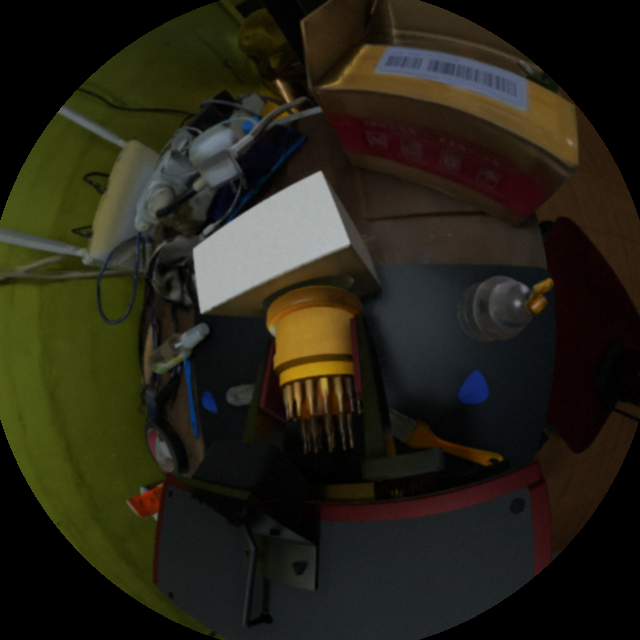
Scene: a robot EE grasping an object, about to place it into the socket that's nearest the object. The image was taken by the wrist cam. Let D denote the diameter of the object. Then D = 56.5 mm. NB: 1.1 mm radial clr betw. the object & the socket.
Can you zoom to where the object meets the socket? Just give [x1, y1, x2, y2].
[190, 280, 440, 530]
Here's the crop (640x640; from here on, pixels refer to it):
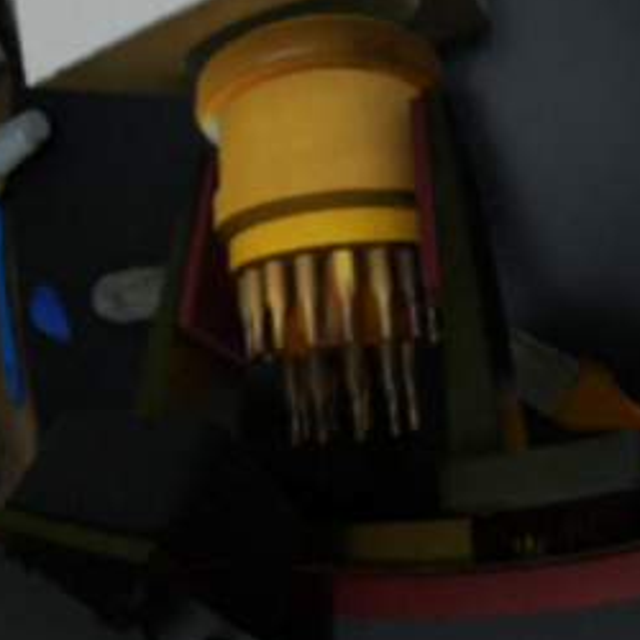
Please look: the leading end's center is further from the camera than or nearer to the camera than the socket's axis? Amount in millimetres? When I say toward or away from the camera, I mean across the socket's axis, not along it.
Can't tell exactly from this view: somewhere between 7.0 mm nearer and 4.0 mm further. I'd look again from closer, or from another side.
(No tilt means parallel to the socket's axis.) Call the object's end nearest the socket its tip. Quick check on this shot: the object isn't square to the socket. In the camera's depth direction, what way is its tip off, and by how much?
Away from the camera, 21°
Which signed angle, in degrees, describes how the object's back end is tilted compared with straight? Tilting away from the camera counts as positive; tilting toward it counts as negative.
-21°
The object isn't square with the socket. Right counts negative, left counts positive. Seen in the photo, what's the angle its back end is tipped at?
9°
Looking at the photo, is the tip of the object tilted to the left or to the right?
To the right.
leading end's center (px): [318, 83]
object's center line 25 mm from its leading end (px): [328, 183]
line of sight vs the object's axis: 59°
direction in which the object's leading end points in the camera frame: [-0.10, -0.87, 0.48]
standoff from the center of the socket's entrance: 11.5 mm
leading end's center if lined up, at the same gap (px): [313, 84]
